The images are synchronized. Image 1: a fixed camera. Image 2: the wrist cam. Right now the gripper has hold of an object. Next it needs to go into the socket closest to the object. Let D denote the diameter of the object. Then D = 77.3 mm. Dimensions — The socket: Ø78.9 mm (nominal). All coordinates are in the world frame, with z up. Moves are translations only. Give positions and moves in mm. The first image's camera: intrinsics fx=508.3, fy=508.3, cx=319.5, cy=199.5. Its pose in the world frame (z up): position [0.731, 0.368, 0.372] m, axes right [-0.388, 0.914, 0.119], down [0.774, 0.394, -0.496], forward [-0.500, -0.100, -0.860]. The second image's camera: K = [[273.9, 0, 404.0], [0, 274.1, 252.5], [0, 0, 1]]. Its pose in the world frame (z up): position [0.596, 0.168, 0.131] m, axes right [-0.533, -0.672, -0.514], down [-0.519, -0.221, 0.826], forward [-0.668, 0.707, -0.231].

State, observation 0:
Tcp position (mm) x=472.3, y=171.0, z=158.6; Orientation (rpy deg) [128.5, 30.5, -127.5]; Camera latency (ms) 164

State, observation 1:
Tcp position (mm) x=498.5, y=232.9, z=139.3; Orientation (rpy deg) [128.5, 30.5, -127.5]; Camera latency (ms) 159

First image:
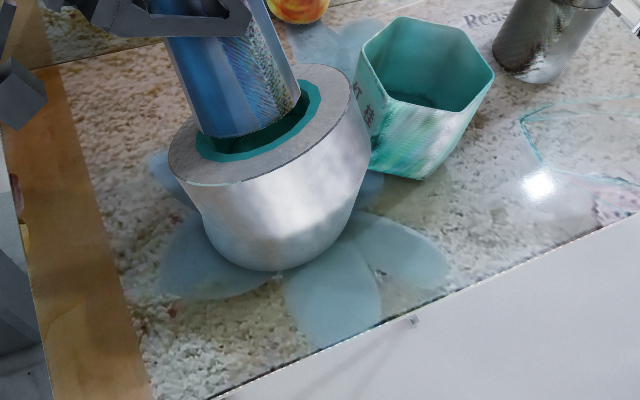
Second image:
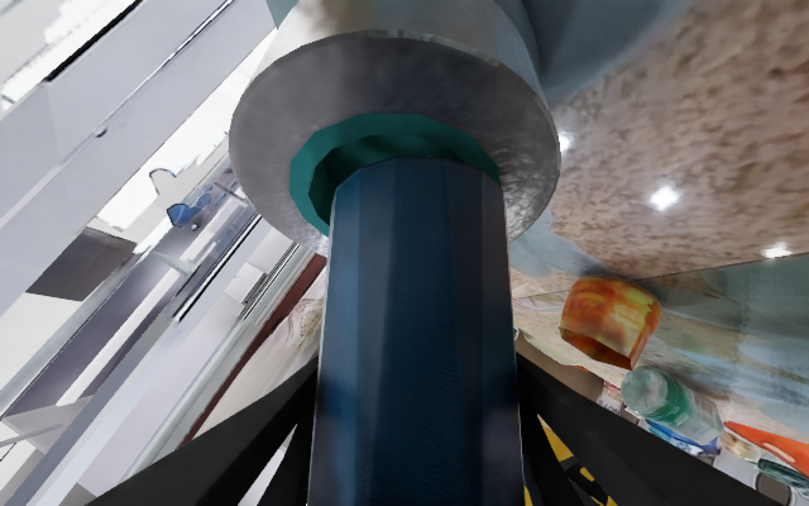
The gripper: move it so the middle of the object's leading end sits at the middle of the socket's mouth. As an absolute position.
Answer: x=505.0, y=242.1, z=140.7
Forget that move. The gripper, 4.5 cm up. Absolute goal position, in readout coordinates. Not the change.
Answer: x=498.5, y=232.9, z=184.3
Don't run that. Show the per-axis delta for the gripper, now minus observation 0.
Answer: x=26.2, y=61.9, z=-19.3
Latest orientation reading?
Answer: [128.5, 30.5, -127.5]
